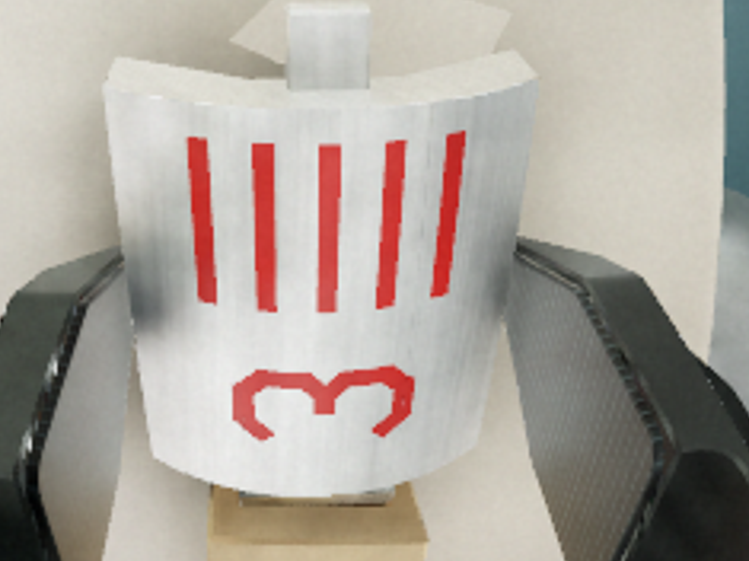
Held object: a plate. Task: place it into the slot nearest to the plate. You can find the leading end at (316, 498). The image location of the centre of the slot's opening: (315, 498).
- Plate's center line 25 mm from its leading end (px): (320, 384)
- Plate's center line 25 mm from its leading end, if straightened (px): (330, 360)
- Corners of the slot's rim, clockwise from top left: (239, 489), (386, 490), (390, 504), (239, 504)
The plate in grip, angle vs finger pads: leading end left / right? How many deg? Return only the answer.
0 degrees
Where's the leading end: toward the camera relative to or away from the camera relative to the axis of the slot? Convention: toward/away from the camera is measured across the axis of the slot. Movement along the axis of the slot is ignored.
Toward
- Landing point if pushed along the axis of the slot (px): (315, 506)
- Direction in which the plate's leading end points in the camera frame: [0.03, 0.89, 0.46]
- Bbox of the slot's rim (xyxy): [239, 489, 390, 504]
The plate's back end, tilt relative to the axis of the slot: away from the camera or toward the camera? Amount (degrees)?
13 degrees toward
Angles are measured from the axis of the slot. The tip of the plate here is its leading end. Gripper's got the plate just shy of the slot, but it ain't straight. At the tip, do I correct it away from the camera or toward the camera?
Toward
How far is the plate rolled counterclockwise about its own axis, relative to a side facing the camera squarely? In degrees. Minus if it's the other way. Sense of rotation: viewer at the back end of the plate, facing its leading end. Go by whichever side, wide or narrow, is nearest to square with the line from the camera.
5
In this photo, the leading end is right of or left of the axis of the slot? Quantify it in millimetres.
0.2 mm right
